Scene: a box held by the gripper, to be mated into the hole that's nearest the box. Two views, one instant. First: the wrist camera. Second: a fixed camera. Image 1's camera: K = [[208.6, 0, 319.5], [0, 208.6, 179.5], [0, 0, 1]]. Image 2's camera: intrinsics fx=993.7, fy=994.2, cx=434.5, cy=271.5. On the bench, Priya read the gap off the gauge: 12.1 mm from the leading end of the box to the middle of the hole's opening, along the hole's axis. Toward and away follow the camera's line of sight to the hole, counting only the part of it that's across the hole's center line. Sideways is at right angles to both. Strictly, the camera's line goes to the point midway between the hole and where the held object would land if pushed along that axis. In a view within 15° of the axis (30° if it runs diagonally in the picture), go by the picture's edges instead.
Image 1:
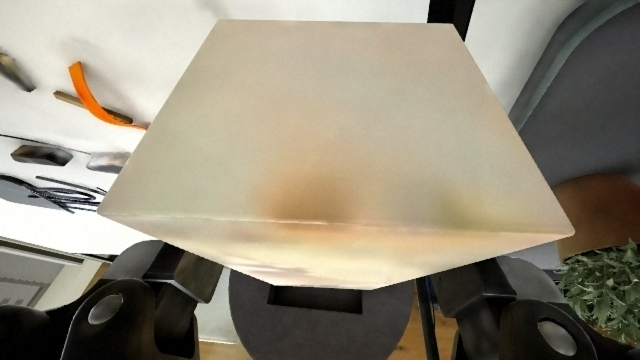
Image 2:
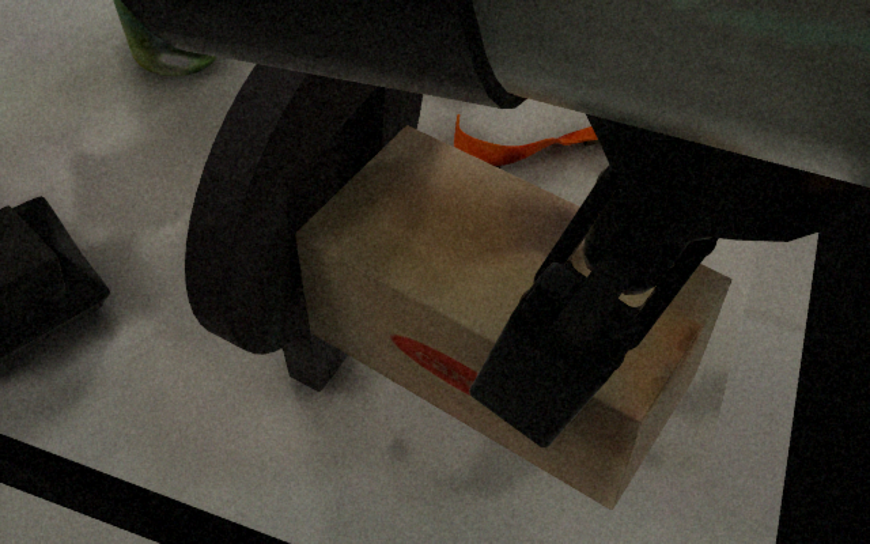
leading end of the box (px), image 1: [323, 243]
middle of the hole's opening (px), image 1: [317, 263]
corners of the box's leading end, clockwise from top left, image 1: [285, 206], [365, 209], [371, 290], [273, 285]
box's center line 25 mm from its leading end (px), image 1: [324, 234]
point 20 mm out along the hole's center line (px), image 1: [314, 257]
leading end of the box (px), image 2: [357, 229]
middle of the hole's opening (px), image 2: [337, 188]
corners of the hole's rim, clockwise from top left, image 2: [385, 78], [379, 188], [290, 296], [285, 187]
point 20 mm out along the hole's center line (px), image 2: [382, 208]
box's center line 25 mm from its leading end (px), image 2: [409, 257]
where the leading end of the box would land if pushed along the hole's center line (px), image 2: [330, 217]
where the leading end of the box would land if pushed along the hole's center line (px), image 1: [325, 248]
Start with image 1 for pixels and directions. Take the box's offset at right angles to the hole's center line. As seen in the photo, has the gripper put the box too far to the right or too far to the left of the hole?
It has put it too far to the right.
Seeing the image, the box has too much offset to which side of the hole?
The right
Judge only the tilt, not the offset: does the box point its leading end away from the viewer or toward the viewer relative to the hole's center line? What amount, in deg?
6° away
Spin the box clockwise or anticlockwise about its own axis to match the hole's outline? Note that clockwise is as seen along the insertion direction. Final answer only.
clockwise
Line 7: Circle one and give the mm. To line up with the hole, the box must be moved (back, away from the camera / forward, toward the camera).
Forward, toward the camera, 8.7 mm
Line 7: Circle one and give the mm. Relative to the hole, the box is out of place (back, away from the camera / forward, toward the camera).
Back, away from the camera, 8.7 mm
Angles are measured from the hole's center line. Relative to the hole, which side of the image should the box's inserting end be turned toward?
Right
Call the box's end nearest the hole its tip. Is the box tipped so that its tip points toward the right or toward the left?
Its tip points toward the left.
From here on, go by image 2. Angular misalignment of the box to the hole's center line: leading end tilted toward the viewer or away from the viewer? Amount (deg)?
7° away
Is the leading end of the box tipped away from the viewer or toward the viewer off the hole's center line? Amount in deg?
7° away
